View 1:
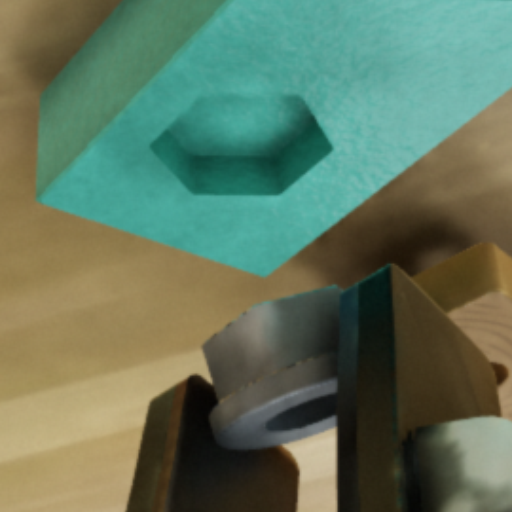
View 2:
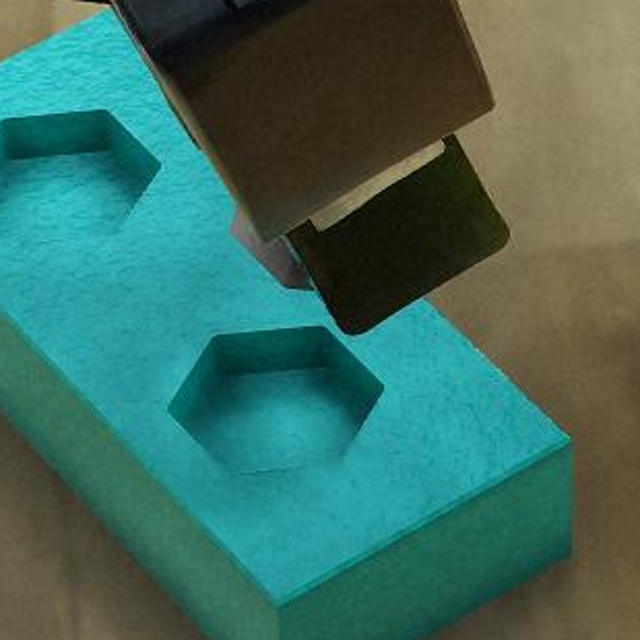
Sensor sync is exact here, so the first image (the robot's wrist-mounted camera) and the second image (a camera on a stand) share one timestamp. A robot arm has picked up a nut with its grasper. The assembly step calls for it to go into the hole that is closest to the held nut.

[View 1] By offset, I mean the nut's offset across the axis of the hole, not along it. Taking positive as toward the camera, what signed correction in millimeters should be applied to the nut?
+5.7 mm
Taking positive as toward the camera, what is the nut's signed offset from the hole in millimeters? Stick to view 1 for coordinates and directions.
-5.7 mm
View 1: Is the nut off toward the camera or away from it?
away
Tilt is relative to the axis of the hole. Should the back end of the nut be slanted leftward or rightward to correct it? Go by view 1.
It should be slanted leftward.
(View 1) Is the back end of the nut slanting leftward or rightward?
It slants rightward.
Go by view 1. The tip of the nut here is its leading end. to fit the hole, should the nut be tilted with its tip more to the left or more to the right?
right
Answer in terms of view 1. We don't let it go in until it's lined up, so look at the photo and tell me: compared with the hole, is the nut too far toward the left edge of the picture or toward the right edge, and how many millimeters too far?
Toward the right edge, 2.5 mm
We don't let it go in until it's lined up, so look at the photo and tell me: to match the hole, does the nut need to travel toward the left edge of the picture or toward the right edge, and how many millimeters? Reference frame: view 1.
Toward the left edge, 2.5 mm
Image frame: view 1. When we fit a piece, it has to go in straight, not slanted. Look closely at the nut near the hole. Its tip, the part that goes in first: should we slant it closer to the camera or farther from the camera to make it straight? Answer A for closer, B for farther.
B
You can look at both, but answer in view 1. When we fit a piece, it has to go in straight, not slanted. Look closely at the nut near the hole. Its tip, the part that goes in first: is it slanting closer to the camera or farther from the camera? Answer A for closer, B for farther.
A
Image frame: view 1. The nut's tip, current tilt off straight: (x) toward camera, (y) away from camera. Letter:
x
